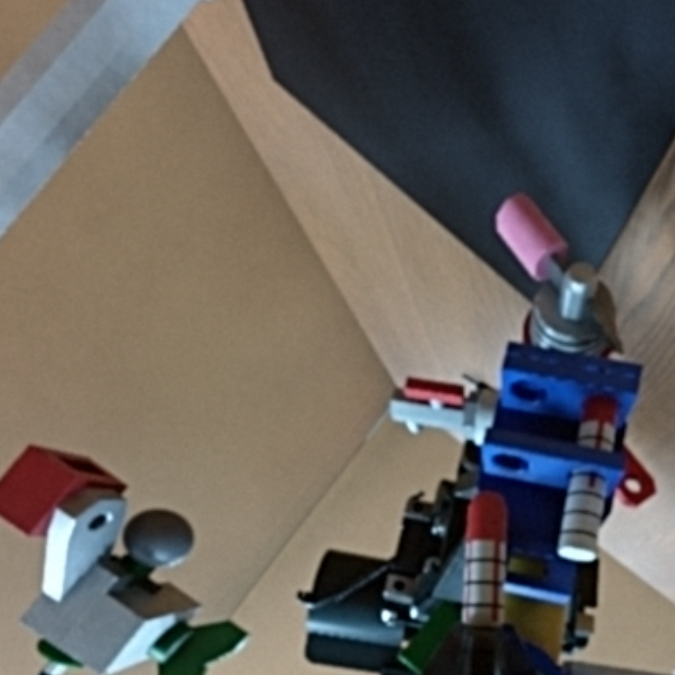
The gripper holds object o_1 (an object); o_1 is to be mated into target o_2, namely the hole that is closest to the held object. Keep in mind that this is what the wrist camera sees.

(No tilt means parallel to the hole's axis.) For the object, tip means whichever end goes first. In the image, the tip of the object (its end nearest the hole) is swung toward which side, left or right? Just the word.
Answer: left
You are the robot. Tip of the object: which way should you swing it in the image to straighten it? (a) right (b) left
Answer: a
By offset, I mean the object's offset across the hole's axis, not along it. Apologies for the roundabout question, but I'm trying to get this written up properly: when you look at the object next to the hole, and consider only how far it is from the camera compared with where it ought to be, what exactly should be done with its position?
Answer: Move it farther from the camera
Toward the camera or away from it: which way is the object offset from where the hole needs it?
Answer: Toward
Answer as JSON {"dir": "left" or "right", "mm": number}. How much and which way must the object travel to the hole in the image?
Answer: {"dir": "right", "mm": 3.8}
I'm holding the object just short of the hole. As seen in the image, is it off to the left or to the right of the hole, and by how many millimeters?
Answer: To the left, 3.8 mm
